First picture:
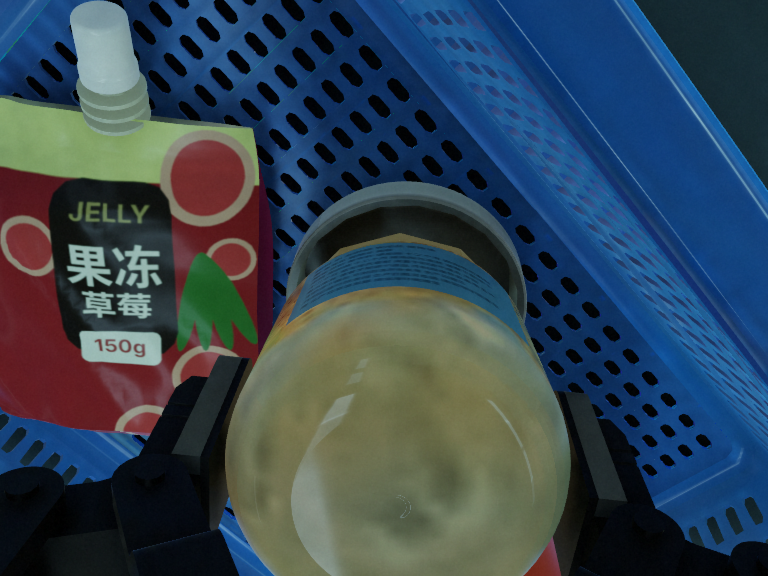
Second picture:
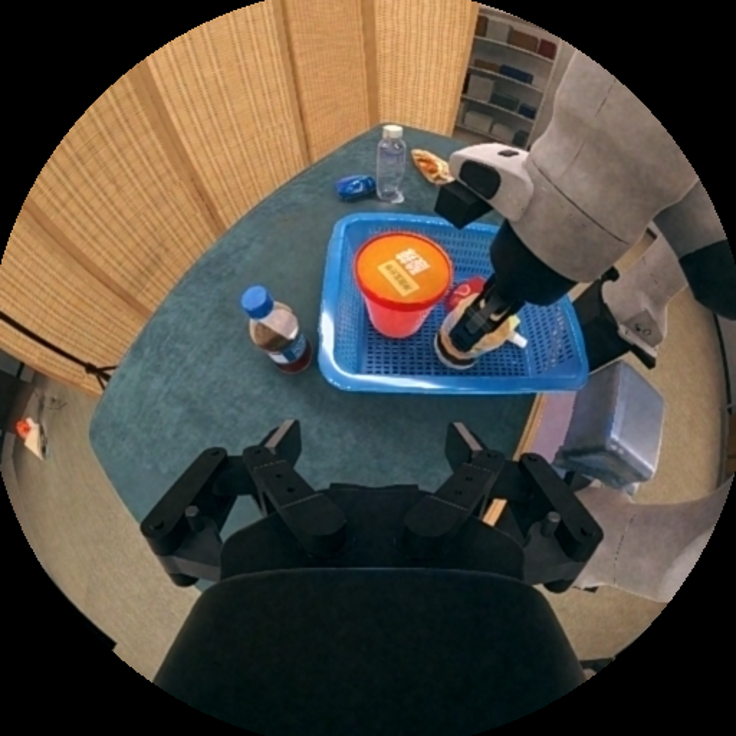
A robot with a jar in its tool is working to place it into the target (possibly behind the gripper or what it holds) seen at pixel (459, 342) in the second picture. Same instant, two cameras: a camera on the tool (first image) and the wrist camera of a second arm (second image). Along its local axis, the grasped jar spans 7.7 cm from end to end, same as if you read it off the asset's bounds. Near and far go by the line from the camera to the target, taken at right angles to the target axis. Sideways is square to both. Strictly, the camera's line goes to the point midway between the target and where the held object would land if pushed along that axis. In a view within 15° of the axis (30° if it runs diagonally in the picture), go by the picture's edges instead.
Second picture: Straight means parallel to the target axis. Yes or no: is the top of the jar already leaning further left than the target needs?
no

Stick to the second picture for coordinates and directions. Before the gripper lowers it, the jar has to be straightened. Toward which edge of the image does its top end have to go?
Left

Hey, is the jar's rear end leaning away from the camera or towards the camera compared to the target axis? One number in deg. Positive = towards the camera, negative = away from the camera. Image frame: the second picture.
2

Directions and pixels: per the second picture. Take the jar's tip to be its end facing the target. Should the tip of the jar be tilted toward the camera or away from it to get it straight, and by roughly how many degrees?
Toward the camera, 2°

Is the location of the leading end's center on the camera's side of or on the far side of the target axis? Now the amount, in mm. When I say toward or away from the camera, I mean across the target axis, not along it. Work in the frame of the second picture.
far side, 1 mm

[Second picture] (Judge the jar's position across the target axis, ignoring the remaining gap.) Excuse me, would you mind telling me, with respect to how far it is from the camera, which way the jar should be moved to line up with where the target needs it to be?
Nearer the camera
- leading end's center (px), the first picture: [400, 345]
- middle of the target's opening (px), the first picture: [405, 309]
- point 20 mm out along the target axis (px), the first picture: [403, 347]
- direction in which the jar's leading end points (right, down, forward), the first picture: [0.03, -0.30, 0.95]
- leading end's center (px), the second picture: [461, 336]
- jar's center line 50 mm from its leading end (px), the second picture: [479, 324]
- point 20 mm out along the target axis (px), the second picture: [464, 336]
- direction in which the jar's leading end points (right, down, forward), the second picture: [-0.11, 0.18, 0.98]
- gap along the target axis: 14 mm
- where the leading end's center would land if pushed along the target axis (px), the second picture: [458, 340]
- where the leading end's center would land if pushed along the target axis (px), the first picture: [401, 318]

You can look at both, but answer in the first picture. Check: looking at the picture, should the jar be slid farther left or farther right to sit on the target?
Farther right
